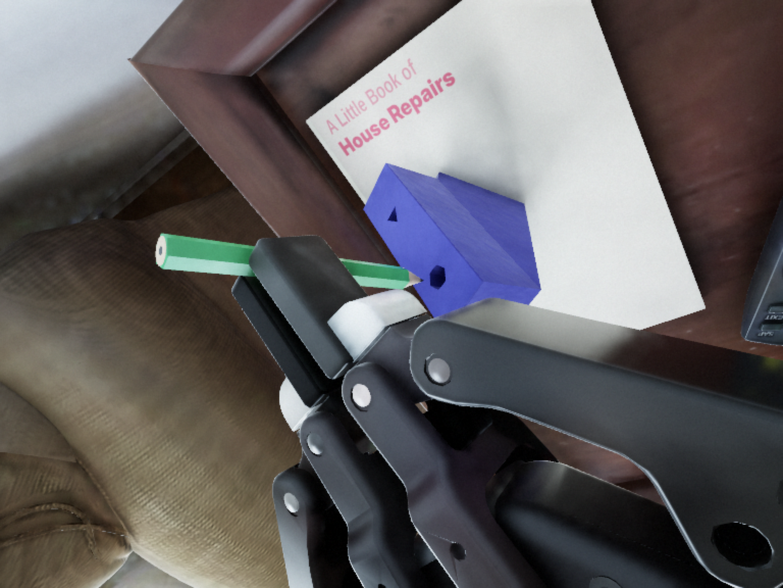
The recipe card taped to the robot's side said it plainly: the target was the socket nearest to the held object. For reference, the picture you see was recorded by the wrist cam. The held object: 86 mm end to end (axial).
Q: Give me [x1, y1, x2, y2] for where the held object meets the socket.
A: [360, 220, 480, 340]
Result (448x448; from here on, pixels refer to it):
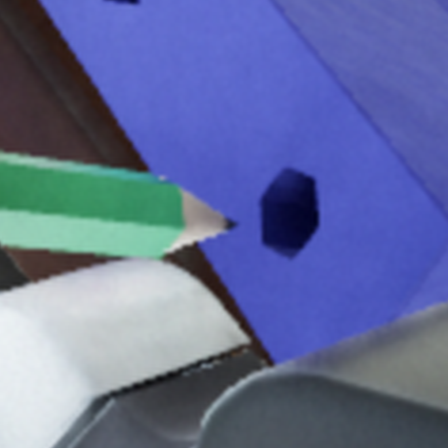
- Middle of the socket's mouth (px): (288, 212)
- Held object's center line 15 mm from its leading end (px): (126, 212)
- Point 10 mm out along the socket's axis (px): (205, 201)
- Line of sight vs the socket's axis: 49 degrees
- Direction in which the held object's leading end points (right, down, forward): [0.70, 0.05, 0.71]
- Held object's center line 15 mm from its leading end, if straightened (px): (108, 208)
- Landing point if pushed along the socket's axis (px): (246, 226)
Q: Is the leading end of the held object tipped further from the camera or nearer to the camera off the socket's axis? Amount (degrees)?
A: 10 degrees further
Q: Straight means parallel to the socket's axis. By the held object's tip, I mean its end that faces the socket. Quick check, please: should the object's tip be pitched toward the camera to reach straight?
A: Yes
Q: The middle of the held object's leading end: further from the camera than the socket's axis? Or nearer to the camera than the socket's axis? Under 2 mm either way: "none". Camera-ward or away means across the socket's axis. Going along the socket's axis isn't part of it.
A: Further
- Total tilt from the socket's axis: 10 degrees
